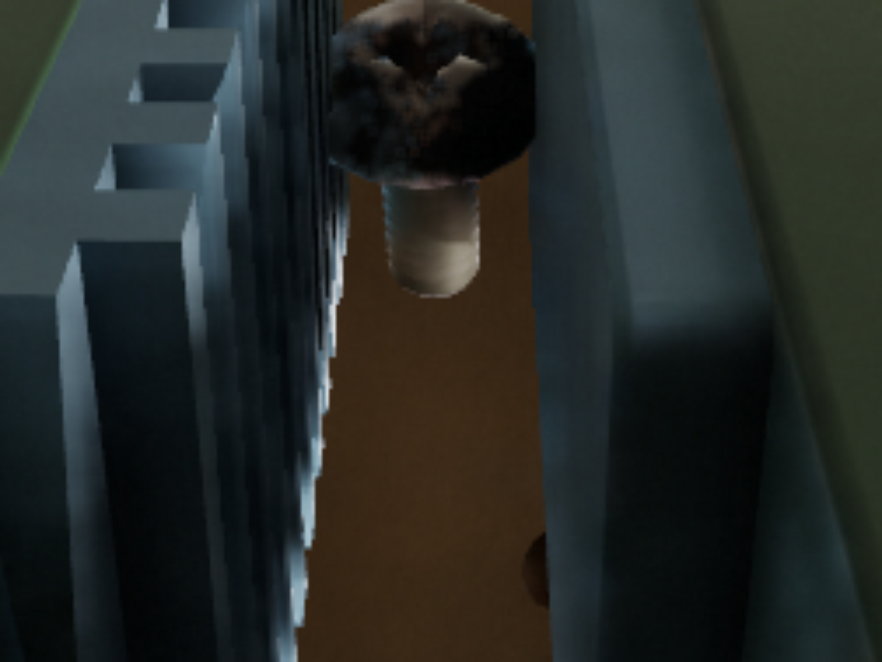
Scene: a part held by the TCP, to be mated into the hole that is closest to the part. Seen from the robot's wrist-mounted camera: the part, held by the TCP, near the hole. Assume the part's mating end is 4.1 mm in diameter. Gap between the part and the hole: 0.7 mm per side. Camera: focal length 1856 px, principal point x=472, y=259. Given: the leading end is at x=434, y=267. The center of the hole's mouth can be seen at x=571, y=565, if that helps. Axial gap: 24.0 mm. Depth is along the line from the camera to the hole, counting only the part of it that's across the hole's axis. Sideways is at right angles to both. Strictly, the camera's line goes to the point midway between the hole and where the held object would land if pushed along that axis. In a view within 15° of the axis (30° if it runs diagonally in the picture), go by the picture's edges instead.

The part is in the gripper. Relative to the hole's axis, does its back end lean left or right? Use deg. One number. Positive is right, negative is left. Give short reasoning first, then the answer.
Leading end at x=434, y=267
10 mm back along its center line: x=426, y=109
If it were straight, that would be at x=361, y=117
The difference has a component of 61.2 px right
At about 23.98 px/mm, that's 61.2 / 23.98 = 2.6 mm
Its back end leans asin(2.6 / 10) = 15° that way, so its leading end points left
=> +15

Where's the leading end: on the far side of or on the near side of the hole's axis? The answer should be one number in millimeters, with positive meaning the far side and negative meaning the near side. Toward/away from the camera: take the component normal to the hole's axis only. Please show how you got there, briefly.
Leading end at x=434, y=267, hole at x=571, y=565
Gap along the axis ≈ 24.0 mm
Pushed straight in, it lands at x=567, y=540
Its miss has a component of 24.1 px to the far side
Scale that way ≈ 15.28 px/mm
Offset = 24.1 / 15.28 = 1.6 mm
=> +1.6
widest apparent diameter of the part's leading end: 92 px
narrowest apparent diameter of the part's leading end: 69 px
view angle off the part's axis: 41°
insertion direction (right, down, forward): [0.29, 0.63, 0.72]
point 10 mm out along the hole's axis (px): x=521, y=464
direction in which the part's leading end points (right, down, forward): [0.02, 0.66, 0.75]
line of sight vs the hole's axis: 34°
